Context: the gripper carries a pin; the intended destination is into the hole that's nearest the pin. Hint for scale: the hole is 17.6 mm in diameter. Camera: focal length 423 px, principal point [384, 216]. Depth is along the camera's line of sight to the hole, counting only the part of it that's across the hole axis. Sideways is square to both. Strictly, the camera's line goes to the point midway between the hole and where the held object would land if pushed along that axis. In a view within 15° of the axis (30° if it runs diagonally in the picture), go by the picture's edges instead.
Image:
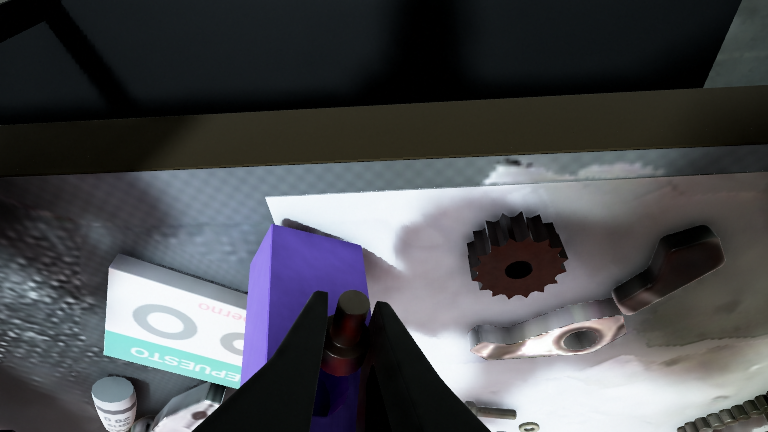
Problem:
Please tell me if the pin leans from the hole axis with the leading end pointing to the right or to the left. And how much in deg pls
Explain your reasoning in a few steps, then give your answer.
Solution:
Leading end at [339, 352]
10 mm back along its center line: [346, 328]
If it were straight, that would be at [357, 333]
The difference has a component of 11.5 px to the left
At about 4.34 px/mm, that's 11.5 / 4.34 = 2.6 mm
Its rear end leans asin(2.6 / 10) = 15° that way, so its leading end points to the right
Answer: Right, 15°

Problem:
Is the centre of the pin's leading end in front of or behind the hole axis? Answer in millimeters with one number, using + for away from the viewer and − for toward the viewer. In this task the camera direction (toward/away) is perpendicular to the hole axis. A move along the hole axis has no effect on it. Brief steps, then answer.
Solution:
Leading end at [339, 352], hole at [317, 381]
Gap along the axis ≈ 12.7 mm
Pushed straight in, it lands at [318, 374]
Its miss has a component of 5.2 px away from the viewer
Scale that way ≈ 3.43 px/mm
Offset = 5.2 / 3.43 = 1.5 mm
Answer: +1.5

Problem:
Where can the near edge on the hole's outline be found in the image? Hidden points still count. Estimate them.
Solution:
[295, 405]

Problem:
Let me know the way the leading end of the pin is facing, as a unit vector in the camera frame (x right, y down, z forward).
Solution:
[-0.23, 0.77, 0.60]

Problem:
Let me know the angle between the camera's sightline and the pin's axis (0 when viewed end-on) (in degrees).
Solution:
34°
